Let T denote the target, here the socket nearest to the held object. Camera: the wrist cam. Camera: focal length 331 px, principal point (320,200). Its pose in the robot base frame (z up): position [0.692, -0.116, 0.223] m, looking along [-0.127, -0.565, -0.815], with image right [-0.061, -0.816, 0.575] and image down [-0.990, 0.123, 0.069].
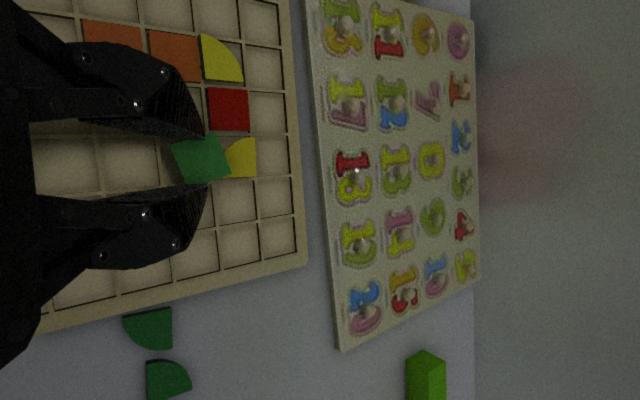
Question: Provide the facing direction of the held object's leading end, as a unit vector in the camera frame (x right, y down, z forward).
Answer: [-0.44, -0.09, 0.89]
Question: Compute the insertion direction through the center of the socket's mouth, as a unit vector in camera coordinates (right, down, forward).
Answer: [-0.57, -0.07, 0.82]
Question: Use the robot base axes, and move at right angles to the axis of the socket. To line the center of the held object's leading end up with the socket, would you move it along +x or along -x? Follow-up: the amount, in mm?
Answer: 0.7 mm +x
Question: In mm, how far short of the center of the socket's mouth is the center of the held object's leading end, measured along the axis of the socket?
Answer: Unclear from nearly end-on: probably 8 to 31 mm. A side view would settle it.
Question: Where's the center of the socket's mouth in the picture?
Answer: (185,160)
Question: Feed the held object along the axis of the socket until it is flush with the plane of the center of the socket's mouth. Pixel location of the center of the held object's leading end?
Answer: (195,160)
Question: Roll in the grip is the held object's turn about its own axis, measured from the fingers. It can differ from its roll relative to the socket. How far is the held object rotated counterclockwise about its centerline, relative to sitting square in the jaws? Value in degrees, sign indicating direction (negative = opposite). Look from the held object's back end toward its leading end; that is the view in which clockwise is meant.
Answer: +18
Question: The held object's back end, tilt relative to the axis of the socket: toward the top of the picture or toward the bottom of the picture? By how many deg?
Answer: 1° down
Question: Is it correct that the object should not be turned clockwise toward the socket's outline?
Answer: No
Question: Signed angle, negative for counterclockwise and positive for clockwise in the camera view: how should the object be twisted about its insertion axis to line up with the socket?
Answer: 16°
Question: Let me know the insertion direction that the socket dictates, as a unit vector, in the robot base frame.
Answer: [0.00, 0.00, -1.00]
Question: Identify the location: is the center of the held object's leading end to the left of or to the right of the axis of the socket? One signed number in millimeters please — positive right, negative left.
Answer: +5.7
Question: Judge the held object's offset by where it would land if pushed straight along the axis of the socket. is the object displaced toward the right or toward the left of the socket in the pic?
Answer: toward the right
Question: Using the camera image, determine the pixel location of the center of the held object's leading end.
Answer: (201,160)
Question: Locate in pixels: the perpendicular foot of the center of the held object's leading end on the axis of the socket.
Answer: (191,159)
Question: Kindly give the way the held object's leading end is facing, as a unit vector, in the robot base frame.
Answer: [0.00, -0.15, -0.99]
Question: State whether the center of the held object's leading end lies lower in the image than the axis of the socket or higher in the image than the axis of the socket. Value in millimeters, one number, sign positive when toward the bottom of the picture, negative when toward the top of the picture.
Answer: +0.2
